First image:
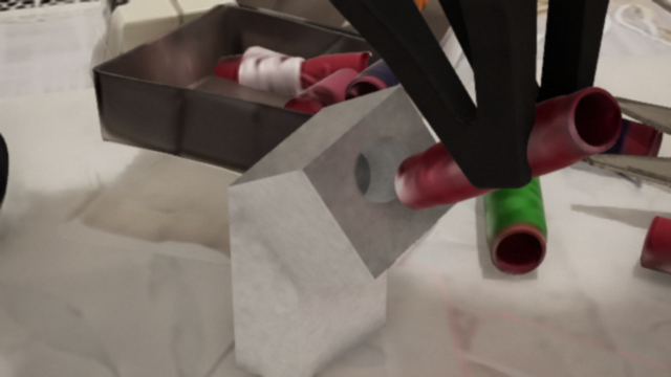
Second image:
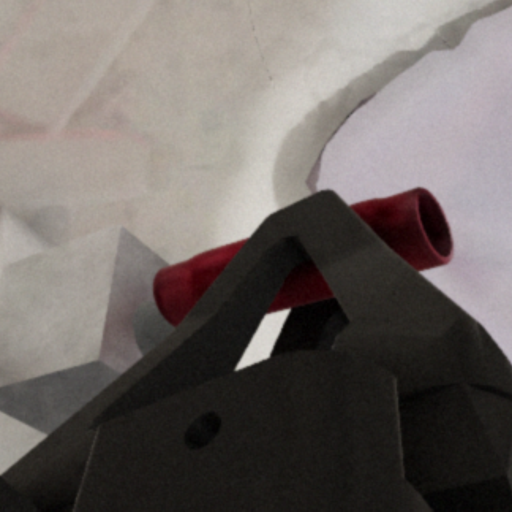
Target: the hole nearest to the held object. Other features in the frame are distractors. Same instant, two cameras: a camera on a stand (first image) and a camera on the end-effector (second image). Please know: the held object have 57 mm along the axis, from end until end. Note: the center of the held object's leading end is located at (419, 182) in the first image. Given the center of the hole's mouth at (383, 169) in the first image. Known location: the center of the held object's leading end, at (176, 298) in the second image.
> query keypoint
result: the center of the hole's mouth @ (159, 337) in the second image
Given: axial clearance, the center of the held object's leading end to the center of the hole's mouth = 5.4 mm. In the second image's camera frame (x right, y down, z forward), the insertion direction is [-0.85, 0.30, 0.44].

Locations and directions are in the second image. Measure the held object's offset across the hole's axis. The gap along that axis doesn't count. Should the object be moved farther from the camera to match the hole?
No

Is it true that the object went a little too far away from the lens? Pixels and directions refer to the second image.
Yes

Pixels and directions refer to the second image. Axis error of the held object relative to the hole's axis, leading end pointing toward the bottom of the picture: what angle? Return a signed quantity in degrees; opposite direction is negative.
-0.8

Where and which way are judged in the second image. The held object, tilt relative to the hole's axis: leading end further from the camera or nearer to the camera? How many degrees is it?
Further, 5.6 deg

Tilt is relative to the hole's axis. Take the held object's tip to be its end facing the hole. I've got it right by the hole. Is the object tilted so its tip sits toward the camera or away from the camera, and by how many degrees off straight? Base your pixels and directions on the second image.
Tip away from the camera, 5.6°

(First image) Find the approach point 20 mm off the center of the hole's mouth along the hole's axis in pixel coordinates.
(436, 157)

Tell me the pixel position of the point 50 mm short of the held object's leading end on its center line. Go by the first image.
(571, 128)

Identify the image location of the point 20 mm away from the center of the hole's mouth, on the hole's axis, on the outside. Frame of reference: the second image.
(242, 314)

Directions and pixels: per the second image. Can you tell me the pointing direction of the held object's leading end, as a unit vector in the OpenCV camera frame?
[-0.80, 0.28, 0.53]

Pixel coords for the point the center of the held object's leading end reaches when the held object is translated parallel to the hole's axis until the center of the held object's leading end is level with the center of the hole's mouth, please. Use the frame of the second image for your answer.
(155, 305)

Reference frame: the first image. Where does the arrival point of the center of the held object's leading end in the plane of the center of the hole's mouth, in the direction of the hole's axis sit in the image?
(405, 185)
